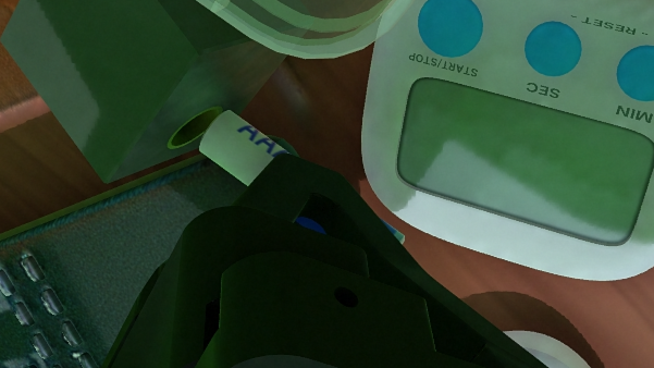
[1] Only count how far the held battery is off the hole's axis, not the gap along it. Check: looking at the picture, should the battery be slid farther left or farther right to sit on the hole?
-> Farther left

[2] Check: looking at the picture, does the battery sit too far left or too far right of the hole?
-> Too far right

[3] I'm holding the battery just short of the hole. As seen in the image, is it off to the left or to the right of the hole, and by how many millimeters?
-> To the right, 2.7 mm

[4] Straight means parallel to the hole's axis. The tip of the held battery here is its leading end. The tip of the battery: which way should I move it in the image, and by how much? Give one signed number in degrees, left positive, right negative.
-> -16°

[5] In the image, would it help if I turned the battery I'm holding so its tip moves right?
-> Yes

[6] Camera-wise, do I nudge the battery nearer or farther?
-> nearer
